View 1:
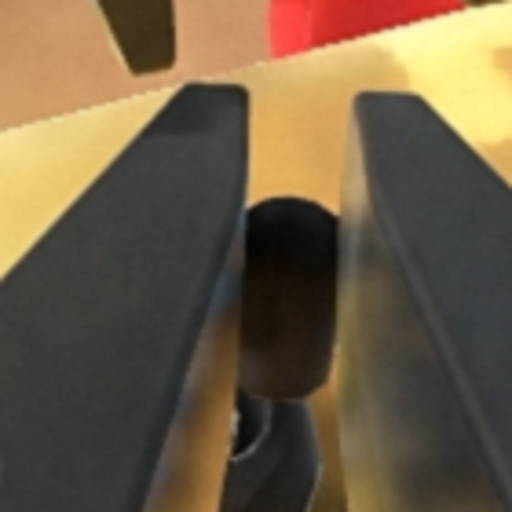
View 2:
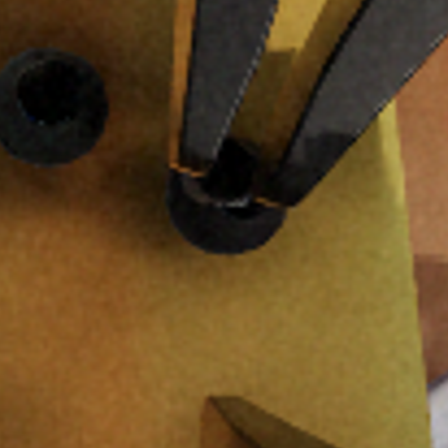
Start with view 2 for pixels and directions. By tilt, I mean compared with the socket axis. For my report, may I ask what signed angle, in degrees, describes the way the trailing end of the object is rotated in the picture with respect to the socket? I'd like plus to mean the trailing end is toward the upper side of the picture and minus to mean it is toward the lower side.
-10°
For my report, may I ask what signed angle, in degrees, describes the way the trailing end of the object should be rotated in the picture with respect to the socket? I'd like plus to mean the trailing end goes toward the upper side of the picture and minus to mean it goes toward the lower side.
+10°
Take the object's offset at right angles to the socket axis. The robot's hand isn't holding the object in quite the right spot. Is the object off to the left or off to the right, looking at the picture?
It's off to the left.
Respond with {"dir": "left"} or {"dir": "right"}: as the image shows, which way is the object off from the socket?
{"dir": "left"}
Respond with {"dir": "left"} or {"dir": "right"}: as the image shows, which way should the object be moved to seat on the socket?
{"dir": "right"}
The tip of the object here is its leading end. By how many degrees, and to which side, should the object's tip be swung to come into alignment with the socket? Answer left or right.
4 degrees, left
